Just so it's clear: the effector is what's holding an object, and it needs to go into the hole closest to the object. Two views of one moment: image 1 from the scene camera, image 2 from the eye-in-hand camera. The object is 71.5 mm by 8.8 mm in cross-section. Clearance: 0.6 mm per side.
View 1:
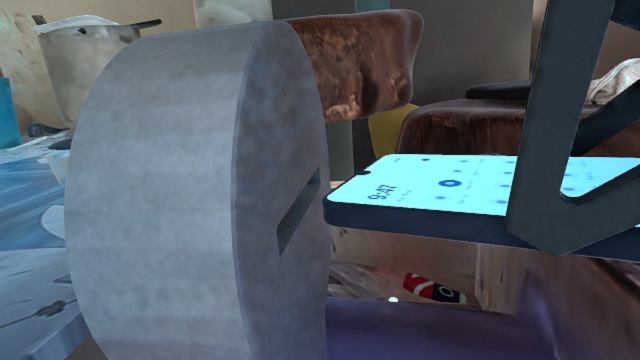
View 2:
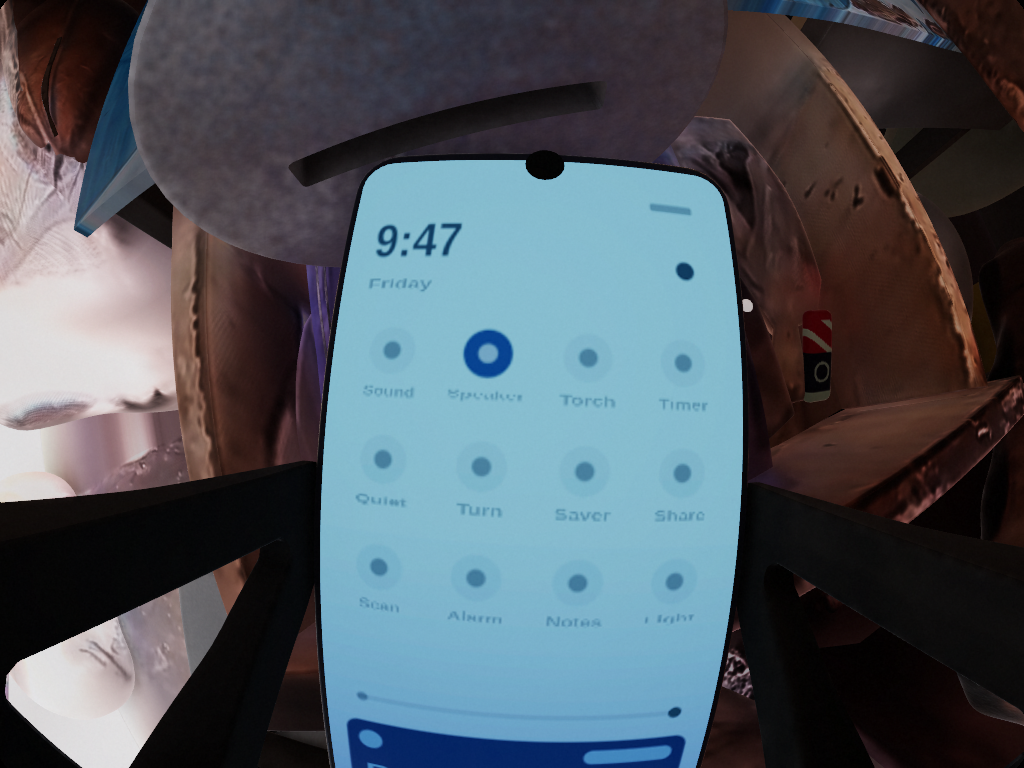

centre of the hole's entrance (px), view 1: (303, 201)
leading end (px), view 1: (355, 182)
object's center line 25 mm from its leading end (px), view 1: (414, 185)
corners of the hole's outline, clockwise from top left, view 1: (319, 166), (320, 185), (279, 257), (275, 227)
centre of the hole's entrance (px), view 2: (448, 124)
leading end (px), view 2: (544, 164)
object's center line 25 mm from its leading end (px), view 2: (541, 278)
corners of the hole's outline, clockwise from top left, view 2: (285, 164), (608, 79), (602, 108), (304, 188)
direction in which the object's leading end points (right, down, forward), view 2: [0.05, -0.99, 0.16]
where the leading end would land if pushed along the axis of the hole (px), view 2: (518, 101)
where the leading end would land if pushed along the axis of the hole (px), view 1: (311, 183)
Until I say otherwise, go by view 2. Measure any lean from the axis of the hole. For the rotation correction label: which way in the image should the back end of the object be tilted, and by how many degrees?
Right, 18°
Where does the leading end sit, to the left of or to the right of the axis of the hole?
right
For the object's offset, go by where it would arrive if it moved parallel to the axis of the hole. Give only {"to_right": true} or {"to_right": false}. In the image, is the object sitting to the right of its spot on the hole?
{"to_right": true}
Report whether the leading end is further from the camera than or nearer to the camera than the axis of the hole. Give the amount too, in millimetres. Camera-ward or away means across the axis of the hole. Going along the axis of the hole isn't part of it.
0 mm
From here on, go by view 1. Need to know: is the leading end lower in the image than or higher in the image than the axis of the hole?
higher
